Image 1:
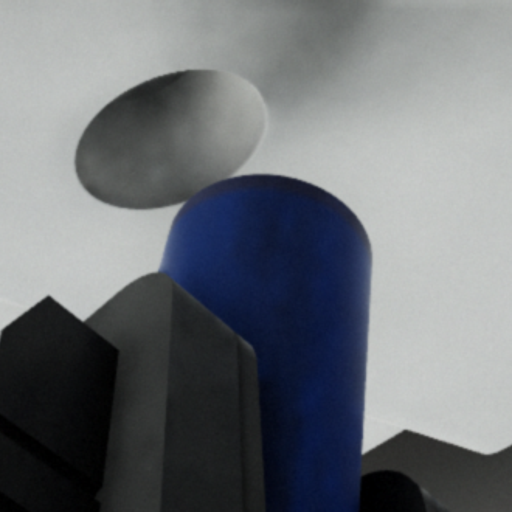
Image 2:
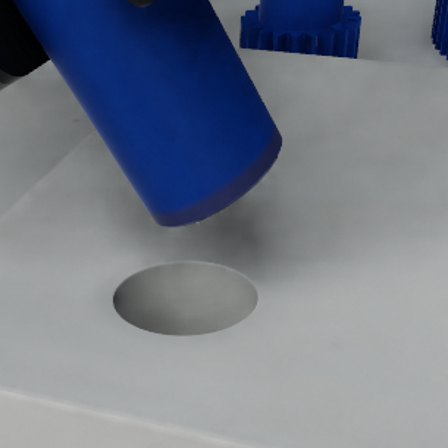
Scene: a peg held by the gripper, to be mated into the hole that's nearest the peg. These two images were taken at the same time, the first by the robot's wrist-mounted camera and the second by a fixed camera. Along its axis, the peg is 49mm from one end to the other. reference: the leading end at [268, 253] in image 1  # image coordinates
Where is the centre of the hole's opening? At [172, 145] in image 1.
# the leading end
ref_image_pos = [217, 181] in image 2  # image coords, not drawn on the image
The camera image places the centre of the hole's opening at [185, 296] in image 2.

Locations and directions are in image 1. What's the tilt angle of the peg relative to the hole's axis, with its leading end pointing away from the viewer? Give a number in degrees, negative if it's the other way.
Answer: 22
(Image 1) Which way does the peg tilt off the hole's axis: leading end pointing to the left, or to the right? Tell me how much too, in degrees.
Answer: 21 degrees right
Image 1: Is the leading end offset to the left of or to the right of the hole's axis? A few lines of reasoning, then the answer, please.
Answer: Leading end at [268, 253], hole at [172, 145]
Gap along the axis ≈ 13.0 mm
Pushed straight in, it lands at [217, 133]
Its miss has a component of 46.2 px to the right
Scale that way ≈ 11.75 px/mm
Offset = 46.2 / 11.75 = 3.9 mm
Answer: Right
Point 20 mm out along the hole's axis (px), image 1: [249, 339]
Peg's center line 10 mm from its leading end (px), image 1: [254, 342]
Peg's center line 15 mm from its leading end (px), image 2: [147, 61]
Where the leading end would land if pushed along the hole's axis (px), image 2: [215, 286]
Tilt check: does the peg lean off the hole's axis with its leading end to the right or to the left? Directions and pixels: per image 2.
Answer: Right
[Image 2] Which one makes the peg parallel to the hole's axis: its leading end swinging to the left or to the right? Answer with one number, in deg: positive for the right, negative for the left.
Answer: -30
